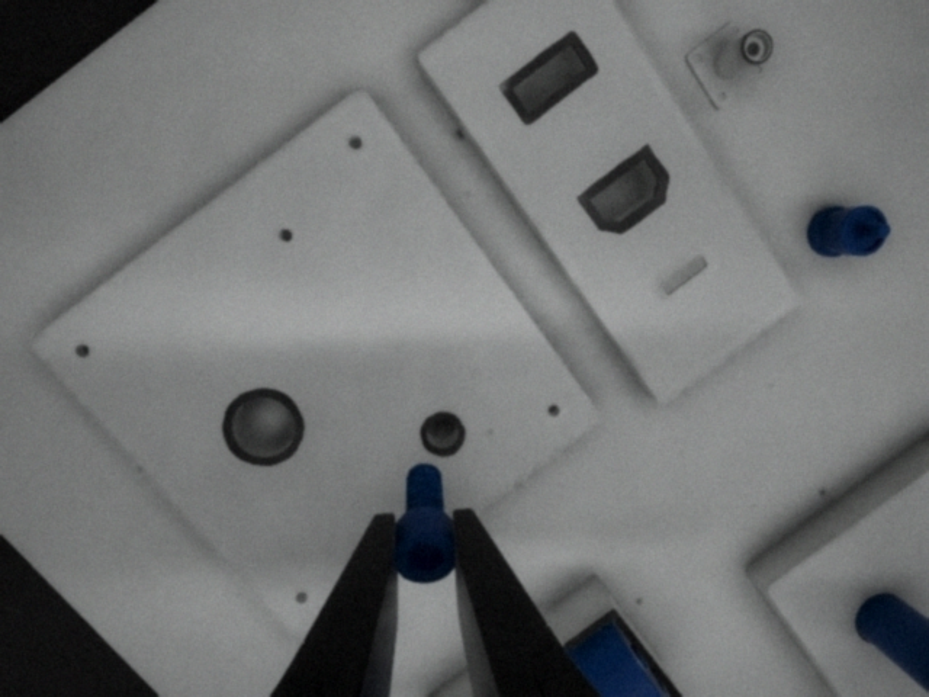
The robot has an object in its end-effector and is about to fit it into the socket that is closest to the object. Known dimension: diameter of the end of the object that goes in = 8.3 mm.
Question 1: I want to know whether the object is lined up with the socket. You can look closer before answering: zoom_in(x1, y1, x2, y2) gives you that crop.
zoom_in(330, 390, 540, 600)
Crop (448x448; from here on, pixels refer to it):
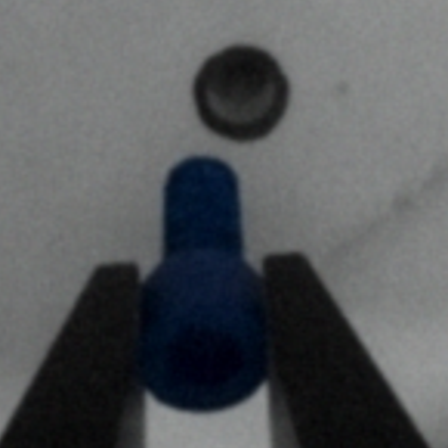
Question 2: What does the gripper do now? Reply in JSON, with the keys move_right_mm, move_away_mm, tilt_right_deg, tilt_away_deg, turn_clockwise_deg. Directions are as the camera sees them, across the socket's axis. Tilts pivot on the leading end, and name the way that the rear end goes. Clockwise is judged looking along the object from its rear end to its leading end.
{"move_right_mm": 6.0, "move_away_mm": -1.3, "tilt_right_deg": 1, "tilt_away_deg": -13, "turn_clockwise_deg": 0}
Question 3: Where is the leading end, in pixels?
(201, 184)
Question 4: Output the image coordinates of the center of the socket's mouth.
(241, 94)
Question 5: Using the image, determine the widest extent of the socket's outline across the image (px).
67 px
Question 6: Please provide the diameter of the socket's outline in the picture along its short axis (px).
64 px
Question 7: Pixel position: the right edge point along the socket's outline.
(274, 90)
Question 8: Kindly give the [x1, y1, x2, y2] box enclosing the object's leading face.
[164, 152, 238, 216]
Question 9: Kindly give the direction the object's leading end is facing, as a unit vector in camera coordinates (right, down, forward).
[-0.08, -0.37, 0.93]
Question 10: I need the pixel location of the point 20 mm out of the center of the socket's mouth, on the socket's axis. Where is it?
(249, 143)
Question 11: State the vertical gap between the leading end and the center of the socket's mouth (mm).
28.2 mm
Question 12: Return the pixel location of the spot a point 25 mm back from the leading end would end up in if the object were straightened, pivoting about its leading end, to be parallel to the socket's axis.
(206, 279)
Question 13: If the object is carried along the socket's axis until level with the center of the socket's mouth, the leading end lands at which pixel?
(197, 109)
